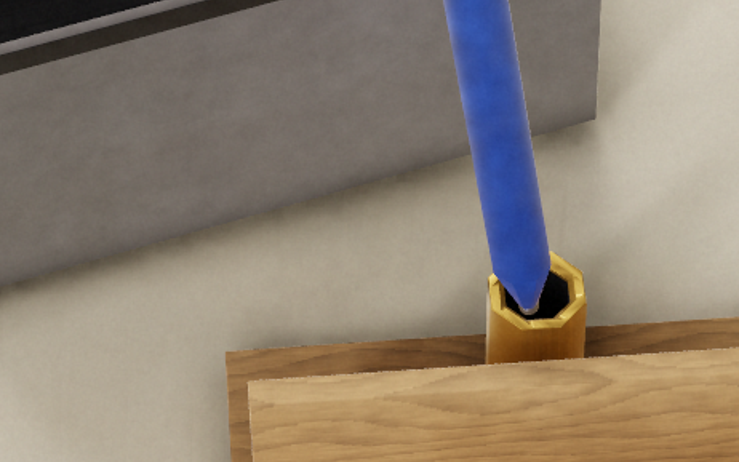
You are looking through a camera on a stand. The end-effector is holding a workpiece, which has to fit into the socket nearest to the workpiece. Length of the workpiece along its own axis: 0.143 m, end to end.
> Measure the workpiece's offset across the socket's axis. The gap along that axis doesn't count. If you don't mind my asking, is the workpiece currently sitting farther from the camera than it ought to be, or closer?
closer
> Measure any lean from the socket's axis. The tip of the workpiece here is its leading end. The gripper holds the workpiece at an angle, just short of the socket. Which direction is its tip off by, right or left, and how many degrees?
Right, 7 degrees
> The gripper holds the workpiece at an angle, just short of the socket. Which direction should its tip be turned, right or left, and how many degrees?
Left, 7 degrees
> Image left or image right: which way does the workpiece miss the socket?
Image left
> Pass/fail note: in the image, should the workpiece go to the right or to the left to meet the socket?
To the right
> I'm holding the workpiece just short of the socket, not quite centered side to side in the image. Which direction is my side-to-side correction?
Rightward.
